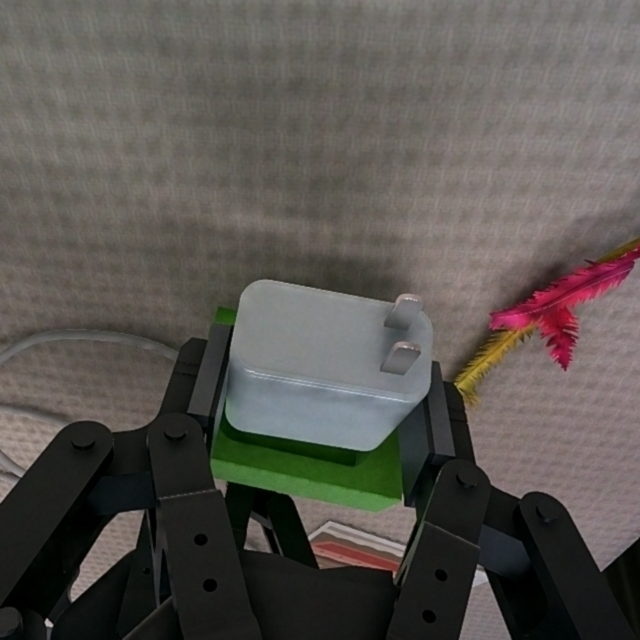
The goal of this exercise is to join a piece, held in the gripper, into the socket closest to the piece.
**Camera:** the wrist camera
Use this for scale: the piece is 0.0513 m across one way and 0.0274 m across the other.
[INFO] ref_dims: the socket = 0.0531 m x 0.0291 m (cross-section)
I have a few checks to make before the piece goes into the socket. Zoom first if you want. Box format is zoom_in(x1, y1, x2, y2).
zoom_in(170, 220, 480, 530)
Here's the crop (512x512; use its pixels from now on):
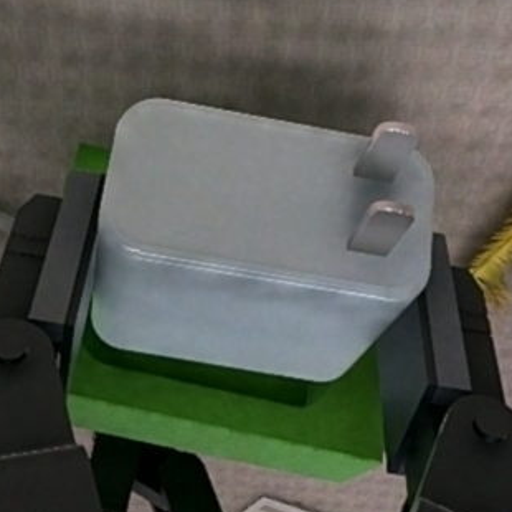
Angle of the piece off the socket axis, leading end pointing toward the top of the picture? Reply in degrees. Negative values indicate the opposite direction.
-1
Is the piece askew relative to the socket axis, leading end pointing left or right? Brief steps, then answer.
Leading end at (227, 300)
50 mm back along its center line: (272, 198)
If it were straight, that would be at (294, 207)
The difference has a component of 21.8 px left
At about 6.27 px/mm, that's 21.8 / 6.27 = 3.5 mm
Its tail end leans asin(3.5 / 50) = 4° that way, so its leading end points right
Answer: Right
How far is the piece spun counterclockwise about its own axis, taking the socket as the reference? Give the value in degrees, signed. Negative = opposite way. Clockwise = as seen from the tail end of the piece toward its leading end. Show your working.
Across its leading end, its midline runs from (99, 278) to (353, 321)
Matched to the socket, that would run from (100, 273) to (353, 326)
So it's rolled about 2° counterclockwise
Answer: +2
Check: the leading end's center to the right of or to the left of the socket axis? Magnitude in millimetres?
0.0 mm
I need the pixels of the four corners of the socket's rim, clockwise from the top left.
(105, 224), (343, 281), (326, 413), (73, 357)
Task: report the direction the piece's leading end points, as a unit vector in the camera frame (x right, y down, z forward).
[-0.16, 0.43, 0.89]
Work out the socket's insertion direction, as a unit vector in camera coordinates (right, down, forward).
[-0.22, 0.40, 0.89]
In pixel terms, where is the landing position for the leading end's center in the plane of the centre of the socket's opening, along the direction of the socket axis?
(214, 318)
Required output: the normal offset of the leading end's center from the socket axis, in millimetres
0.1
